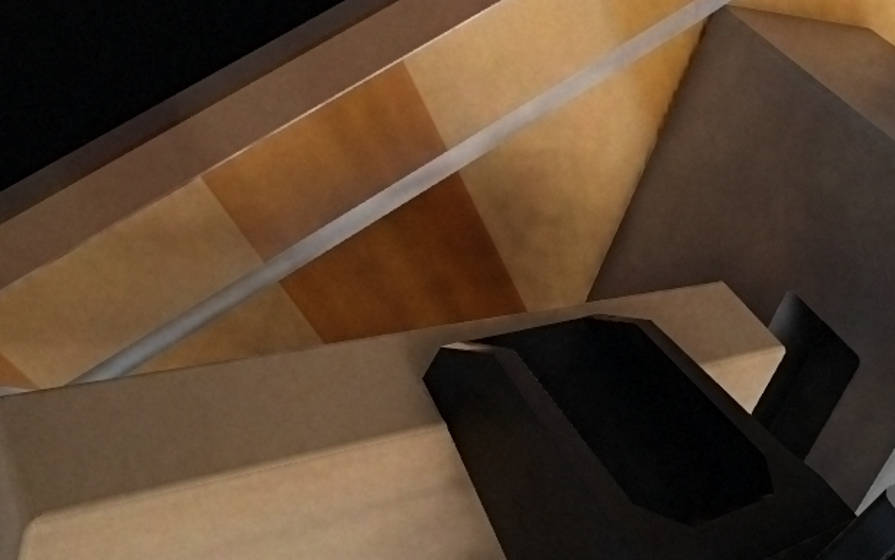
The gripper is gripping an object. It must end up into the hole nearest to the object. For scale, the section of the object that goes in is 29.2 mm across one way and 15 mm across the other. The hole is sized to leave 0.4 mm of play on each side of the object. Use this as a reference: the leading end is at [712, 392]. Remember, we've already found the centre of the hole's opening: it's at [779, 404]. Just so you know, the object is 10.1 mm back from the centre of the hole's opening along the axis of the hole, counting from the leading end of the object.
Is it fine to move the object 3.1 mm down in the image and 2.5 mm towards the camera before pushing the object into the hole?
Not yet. Swing the object's rear end 2° up in the image, pivoting on its leading end. Then make that move, and guide it straight in.

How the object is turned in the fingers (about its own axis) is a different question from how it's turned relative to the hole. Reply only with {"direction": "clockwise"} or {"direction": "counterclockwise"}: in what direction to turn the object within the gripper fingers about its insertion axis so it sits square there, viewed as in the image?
{"direction": "clockwise"}

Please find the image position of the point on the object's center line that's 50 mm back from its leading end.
[390, 460]

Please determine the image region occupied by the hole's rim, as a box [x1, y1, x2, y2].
[706, 287, 862, 521]

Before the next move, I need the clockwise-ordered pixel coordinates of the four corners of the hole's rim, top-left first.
[789, 287], [862, 360], [769, 521], [706, 444]

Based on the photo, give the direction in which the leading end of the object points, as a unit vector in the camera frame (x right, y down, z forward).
[0.73, 0.00, 0.68]

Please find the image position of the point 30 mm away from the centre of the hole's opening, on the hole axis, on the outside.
[617, 432]

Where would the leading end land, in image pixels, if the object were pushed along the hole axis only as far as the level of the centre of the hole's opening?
[762, 384]

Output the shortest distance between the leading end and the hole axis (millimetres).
4.0 mm
